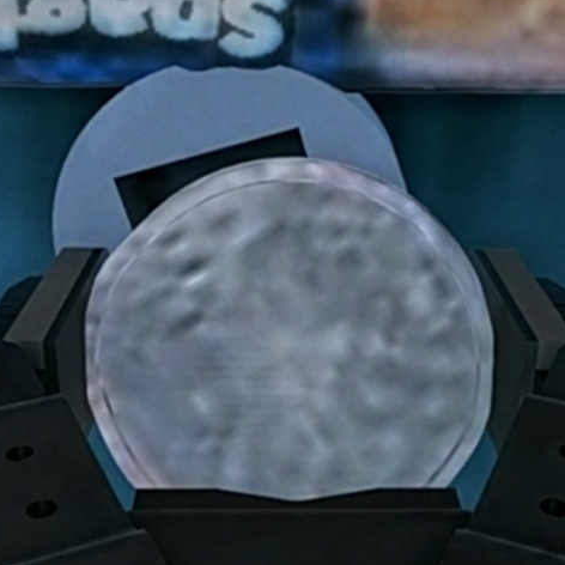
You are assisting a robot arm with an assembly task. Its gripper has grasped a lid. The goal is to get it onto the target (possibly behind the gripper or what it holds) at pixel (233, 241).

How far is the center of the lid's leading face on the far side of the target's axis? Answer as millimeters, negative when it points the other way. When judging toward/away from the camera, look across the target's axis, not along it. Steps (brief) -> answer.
Leading end at [288, 355], target at [233, 241]
Gap along the axis ≈ 15.2 mm
Pushed straight on, it lands at [290, 314]
Its miss has a component of 64.6 px farther from the camera
Scale that way ≈ 5.55 px/mm
Offset = 64.6 / 5.55 = 11.6 mm
So: 11.6

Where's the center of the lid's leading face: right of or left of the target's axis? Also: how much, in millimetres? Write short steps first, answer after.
Leading end at [288, 355], target at [233, 241]
Gap along the axis ≈ 15.2 mm
Pushed straight on, it lands at [290, 314]
Its miss has a component of 66.7 px right
Scale that way ≈ 6.01 px/mm
Offset = 66.7 / 6.01 = 11.1 mm
So: Right, 11.1 mm

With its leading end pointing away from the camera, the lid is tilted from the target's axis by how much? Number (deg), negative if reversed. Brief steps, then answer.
Leading end at [288, 355]
10 mm back along its center line: [288, 374]
If it were straight, that would be at [286, 387]
The difference has a component of 12.3 px closer to the camera
At about 6.16 px/mm, that's 12.3 / 6.16 = 2.0 mm
Its rear end leans asin(2.0 / 10) = 12° that way, so its leading end points farther from the camera
So: 12

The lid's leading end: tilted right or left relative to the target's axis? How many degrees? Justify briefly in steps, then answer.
Leading end at [288, 355]
10 mm back along its center line: [288, 374]
If it were straight, that would be at [286, 387]
The difference has a component of 0.5 px right
At about 6.96 px/mm, that's 0.5 / 6.96 = 0.1 mm
Its rear end leans asin(0.1 / 10) = 1° that way, so its leading end points left
So: Left, 1°

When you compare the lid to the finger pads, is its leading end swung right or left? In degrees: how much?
0°

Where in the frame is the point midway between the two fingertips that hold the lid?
[289, 306]

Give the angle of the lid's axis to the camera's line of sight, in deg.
16°

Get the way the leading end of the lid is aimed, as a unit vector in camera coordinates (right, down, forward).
[-0.02, -0.19, 0.98]

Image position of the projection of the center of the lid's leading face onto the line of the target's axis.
[225, 276]
